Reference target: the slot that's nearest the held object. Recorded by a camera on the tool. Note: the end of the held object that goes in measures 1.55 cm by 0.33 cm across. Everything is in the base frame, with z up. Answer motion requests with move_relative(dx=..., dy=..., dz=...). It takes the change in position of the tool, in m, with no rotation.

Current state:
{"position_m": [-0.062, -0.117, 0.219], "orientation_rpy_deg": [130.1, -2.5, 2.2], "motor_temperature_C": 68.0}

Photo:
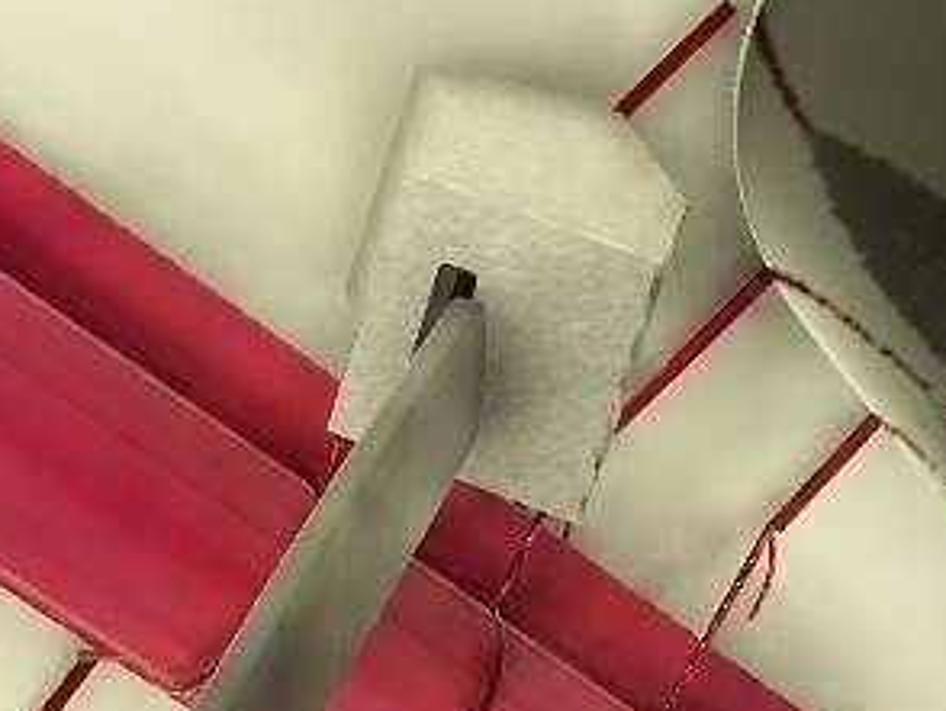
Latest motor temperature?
68.0 C
